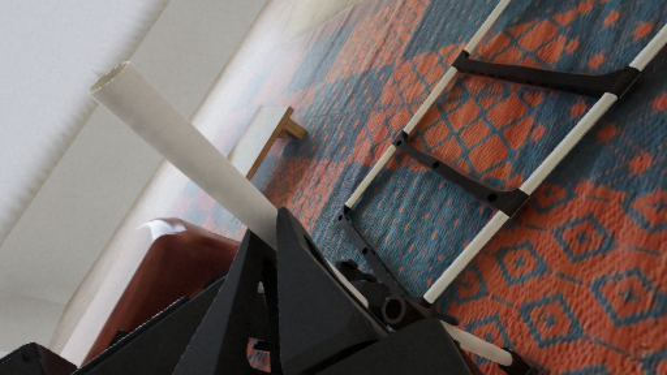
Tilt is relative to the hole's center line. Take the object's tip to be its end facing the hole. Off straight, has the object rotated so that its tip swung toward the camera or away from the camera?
Away from the camera

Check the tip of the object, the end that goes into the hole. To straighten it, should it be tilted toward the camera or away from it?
Toward the camera

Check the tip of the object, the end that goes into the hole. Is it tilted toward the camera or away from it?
Away from it

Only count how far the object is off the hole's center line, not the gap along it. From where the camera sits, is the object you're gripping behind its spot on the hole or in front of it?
Behind

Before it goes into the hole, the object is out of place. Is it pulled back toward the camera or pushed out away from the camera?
Pushed out

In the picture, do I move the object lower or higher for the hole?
Move it higher in the picture.

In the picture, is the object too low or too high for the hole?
It's too low in the picture.

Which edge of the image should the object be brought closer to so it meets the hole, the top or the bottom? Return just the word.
top

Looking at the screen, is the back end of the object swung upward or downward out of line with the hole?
upward

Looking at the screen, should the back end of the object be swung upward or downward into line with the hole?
downward

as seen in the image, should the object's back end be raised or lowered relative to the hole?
it should be lowered.
